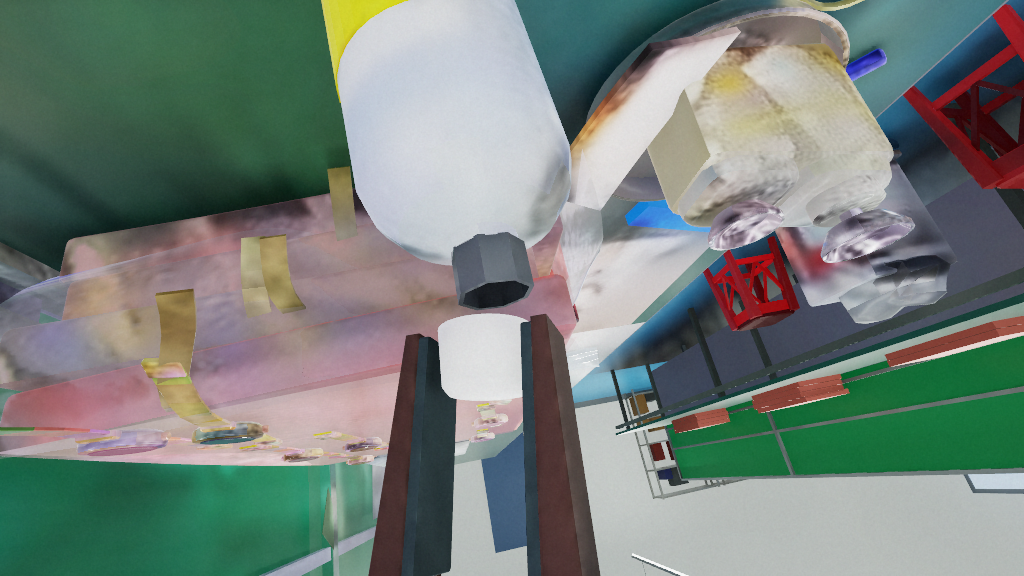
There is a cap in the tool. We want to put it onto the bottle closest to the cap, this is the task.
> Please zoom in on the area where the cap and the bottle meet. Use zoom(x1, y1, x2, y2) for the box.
zoom(390, 260, 560, 430)
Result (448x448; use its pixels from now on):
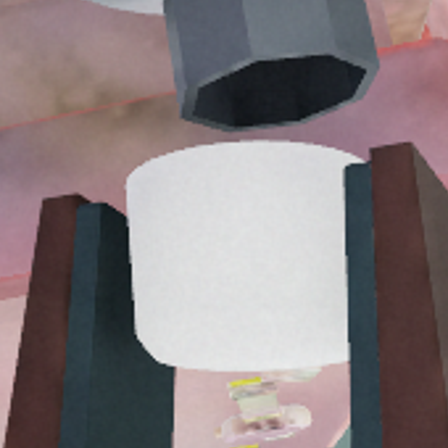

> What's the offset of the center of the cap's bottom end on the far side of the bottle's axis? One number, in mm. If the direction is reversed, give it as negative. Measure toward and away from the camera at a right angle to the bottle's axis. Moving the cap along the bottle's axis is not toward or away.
4

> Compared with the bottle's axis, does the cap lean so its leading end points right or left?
right

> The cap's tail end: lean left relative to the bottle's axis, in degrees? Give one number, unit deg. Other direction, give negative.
8
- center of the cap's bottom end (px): x=251, y=183
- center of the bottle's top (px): x=278, y=93
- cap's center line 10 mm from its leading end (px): x=253, y=270
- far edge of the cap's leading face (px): x=259, y=218
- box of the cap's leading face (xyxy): [125, 141, 373, 218]
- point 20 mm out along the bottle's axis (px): x=311, y=264
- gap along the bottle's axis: 8 mm
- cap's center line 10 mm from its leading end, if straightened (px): x=266, y=268
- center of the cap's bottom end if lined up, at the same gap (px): x=291, y=163
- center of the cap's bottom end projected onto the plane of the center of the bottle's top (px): x=239, y=114
